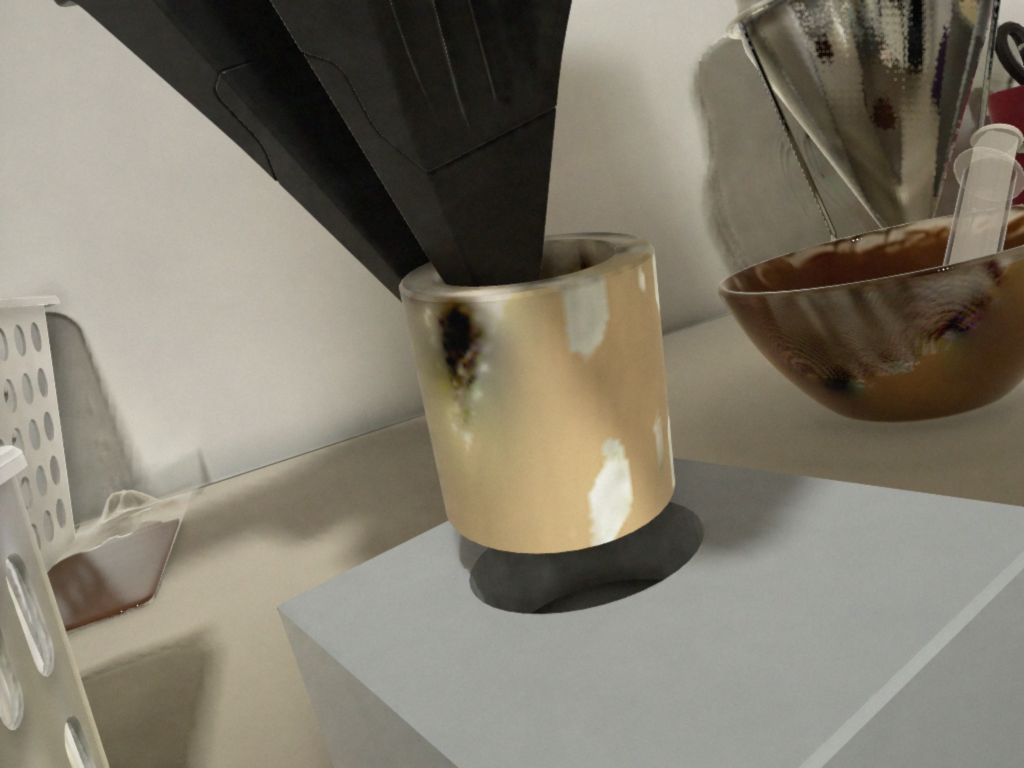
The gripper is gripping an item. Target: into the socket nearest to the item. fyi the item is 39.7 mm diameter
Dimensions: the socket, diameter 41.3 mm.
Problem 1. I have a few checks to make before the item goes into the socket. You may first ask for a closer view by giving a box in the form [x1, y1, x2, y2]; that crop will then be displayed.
[310, 190, 810, 690]
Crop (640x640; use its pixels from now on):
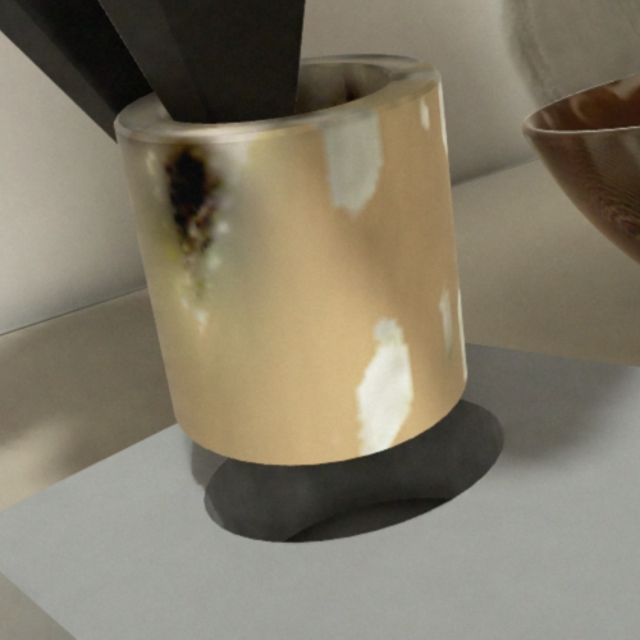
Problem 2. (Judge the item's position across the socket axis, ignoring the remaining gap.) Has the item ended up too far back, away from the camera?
Yes
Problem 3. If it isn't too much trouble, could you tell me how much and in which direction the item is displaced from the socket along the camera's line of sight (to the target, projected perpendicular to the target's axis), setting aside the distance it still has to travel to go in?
2 mm away from the camera
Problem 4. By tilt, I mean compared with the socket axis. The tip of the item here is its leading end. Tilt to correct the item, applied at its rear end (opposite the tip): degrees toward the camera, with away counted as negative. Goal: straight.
-9°
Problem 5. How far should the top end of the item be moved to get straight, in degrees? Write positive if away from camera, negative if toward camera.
+9°
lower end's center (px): (318, 380)
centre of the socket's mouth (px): (350, 459)
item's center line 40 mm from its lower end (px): (275, 92)
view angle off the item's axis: 61 degrees
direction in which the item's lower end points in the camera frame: [0.15, 0.92, 0.35]
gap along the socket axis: 11 mm
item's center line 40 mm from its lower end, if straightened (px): (240, 93)
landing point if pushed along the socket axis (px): (338, 454)
